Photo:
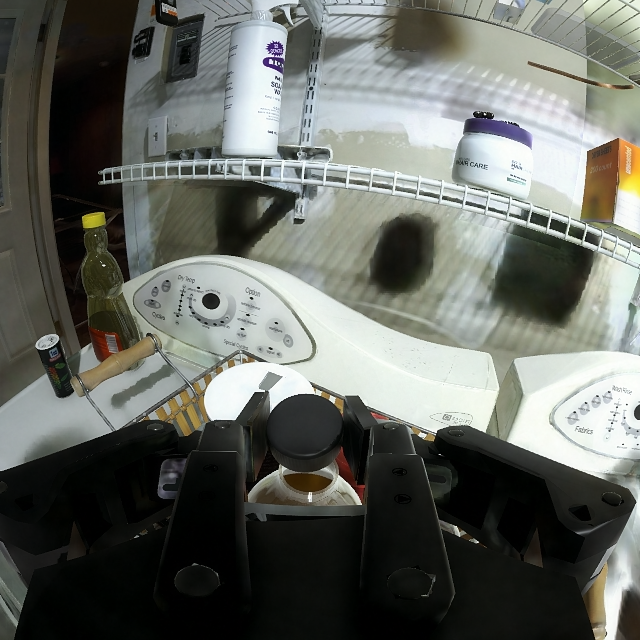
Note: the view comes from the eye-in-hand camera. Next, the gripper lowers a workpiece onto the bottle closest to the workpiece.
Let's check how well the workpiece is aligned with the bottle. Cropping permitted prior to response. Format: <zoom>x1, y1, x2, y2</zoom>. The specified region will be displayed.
<zoom>240, 380, 380, 520</zoom>
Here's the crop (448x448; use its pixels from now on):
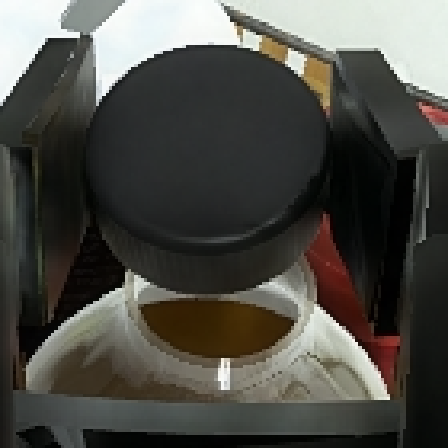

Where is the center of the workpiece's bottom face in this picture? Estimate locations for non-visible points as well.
[210, 191]

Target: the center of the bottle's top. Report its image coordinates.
[219, 285]

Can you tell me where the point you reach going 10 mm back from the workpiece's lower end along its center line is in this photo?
[210, 151]

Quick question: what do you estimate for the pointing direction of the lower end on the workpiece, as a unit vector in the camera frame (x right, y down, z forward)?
[-0.03, 0.77, 0.64]

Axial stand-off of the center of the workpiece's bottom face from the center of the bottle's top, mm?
15.4 mm

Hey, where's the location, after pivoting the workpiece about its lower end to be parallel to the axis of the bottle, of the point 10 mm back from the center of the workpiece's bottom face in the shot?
[217, 139]

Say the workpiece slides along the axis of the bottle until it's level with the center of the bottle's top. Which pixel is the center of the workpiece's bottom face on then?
[202, 260]

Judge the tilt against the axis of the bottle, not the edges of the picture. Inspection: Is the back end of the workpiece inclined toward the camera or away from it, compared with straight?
The back end is inclined 11.7° toward the camera.

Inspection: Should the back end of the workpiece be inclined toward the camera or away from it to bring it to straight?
The back end should be inclined 11.7° away from the camera.

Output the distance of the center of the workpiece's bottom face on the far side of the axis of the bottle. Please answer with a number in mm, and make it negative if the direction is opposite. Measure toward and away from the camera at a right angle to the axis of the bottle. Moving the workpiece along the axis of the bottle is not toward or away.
+4.0

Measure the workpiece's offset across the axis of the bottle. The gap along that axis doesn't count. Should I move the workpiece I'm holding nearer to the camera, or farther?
I should move it nearer.
